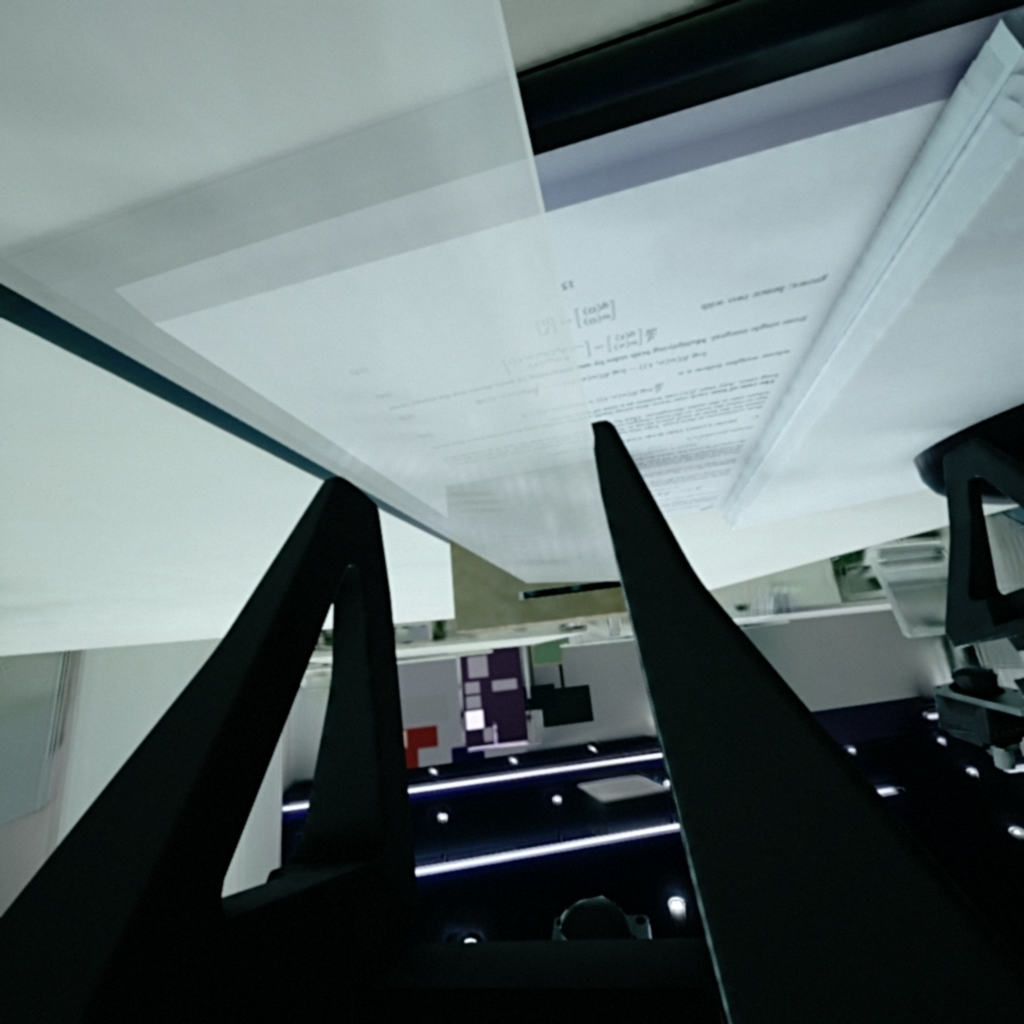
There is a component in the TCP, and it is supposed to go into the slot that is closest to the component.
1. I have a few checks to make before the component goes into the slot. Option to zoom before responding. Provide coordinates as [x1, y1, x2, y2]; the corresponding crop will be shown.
[430, 430, 670, 670]
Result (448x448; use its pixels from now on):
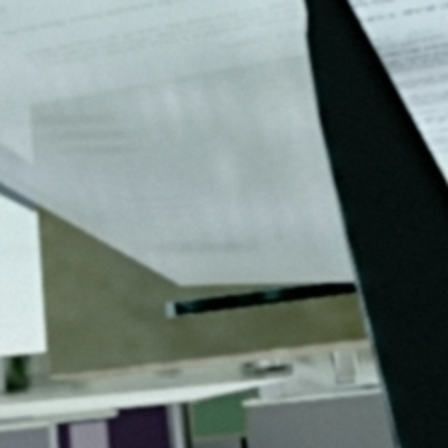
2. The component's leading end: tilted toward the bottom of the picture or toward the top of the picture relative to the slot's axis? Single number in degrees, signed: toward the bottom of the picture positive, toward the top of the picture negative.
0
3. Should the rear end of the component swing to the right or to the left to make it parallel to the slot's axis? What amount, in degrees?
Left, 1°
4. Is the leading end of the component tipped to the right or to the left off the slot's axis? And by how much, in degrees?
Left, 1°
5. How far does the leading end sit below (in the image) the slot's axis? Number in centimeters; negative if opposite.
-0.4
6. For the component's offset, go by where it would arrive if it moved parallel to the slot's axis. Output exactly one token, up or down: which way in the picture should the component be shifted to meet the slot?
down
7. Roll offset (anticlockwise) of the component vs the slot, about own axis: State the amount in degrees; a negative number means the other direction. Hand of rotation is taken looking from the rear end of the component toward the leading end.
-6
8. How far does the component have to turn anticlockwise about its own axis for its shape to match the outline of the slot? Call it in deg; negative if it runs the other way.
6
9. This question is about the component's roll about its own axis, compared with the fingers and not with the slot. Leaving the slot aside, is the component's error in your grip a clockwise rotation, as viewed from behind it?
Yes
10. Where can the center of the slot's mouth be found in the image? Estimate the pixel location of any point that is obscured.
(263, 297)
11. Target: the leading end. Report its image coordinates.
(269, 279)
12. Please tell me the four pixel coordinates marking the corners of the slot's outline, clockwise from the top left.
(173, 302), (355, 278), (358, 292), (174, 315)
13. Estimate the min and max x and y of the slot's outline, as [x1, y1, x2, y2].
[173, 278, 358, 315]
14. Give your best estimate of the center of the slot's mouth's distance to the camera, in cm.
23.5 cm
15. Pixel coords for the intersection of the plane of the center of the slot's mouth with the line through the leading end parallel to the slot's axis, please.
(270, 280)
